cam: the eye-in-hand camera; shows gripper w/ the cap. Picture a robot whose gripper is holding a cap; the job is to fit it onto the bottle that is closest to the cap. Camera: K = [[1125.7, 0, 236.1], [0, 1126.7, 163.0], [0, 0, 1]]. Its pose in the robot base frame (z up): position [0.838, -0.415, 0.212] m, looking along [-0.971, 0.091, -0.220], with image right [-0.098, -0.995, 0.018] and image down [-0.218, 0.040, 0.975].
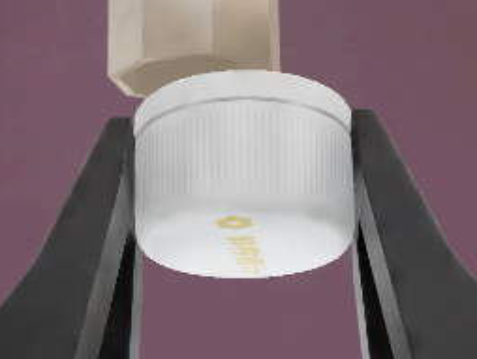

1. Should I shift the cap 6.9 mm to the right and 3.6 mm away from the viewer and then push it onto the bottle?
Not yet. That move goes the wrong way. Swing the cap's rear end 11 degrees away from the viewer, pivoting on its leading end. Move the cap 6.9 mm to the left and 3.6 mm away from the viewer. Then push it straight on.
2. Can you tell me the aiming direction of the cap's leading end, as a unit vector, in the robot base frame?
[-0.19, 0.01, -0.98]
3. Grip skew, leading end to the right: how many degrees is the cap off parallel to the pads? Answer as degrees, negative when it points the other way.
1
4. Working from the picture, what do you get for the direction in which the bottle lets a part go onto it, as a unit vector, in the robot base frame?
[0.00, 0.00, -1.00]
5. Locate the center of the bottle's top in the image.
(195, 80)
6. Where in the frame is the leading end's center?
(243, 120)
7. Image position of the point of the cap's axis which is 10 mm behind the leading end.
(244, 185)
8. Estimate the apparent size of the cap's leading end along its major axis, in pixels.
217
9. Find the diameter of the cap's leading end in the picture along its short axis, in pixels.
94
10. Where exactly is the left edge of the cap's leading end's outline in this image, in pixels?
(134, 121)
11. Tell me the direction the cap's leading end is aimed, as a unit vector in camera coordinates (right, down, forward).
[-0.01, -0.92, 0.40]
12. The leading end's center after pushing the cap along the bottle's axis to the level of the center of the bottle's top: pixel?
(242, 72)
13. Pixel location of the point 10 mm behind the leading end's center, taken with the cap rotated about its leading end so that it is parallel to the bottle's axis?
(244, 189)
